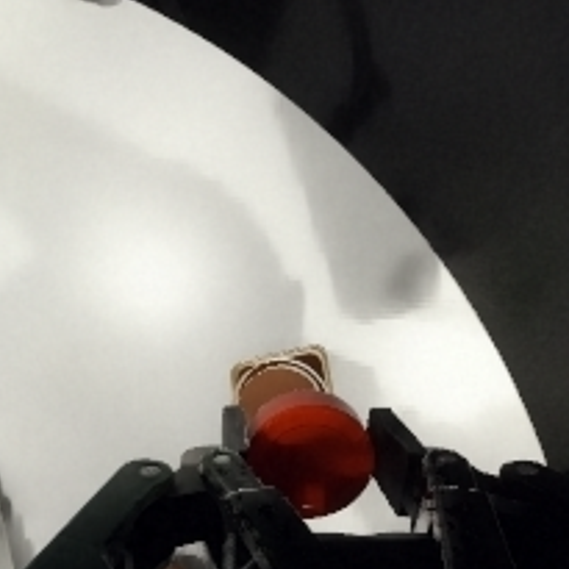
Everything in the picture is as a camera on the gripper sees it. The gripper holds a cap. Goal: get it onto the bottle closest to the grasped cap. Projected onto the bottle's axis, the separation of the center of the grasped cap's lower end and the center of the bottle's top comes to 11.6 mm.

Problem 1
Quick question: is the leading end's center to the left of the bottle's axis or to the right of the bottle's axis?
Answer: right
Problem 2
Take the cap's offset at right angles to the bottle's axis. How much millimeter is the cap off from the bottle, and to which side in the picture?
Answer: 10.3 mm to the right
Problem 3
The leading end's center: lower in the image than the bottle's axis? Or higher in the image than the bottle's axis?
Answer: lower
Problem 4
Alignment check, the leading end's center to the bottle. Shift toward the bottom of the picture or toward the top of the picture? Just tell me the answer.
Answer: up
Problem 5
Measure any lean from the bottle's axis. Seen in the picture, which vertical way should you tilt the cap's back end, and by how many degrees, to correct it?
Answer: Up, 15°
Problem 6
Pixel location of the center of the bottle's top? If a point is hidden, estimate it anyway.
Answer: x=279, y=410
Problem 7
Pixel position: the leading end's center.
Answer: x=304, y=446
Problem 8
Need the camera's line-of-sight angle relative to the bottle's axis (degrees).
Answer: 9
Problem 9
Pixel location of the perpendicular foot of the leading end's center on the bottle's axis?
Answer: x=277, y=414
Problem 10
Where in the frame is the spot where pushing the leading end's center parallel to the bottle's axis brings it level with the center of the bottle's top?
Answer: x=305, y=440
